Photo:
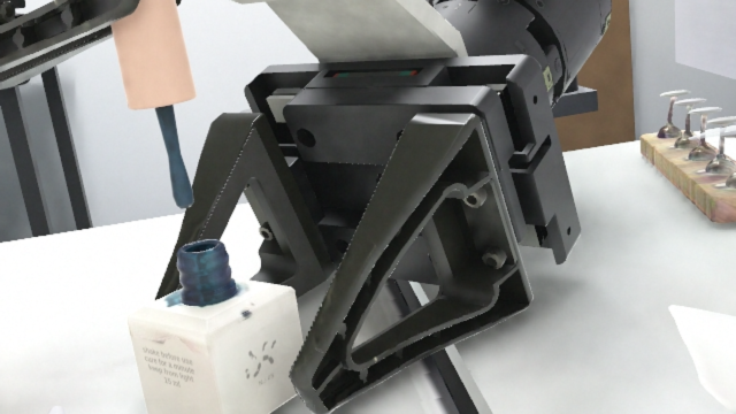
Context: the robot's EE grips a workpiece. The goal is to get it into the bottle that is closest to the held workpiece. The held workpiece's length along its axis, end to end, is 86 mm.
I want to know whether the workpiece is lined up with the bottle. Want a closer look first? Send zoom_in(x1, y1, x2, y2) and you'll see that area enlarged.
zoom_in(120, 40, 350, 270)
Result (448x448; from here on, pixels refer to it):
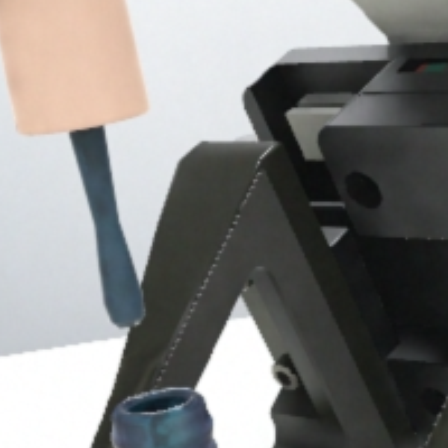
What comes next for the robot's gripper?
Move the workpiece 1.5 mm right. Then slide it straight in.
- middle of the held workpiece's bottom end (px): (129, 325)
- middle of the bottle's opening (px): (157, 401)
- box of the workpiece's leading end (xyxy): [110, 320, 146, 331]
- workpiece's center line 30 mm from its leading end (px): (75, 78)
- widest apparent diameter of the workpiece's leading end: 37 px
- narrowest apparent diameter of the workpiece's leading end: 8 px
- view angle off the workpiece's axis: 78°
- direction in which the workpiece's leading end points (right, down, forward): [0.15, 0.96, 0.25]
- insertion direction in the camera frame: [0.13, 0.96, 0.26]
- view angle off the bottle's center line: 74°
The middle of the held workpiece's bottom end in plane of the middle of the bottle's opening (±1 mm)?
no
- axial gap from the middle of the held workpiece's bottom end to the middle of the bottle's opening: 9.8 mm
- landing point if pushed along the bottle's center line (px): (143, 402)
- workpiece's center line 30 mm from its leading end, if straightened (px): (80, 78)
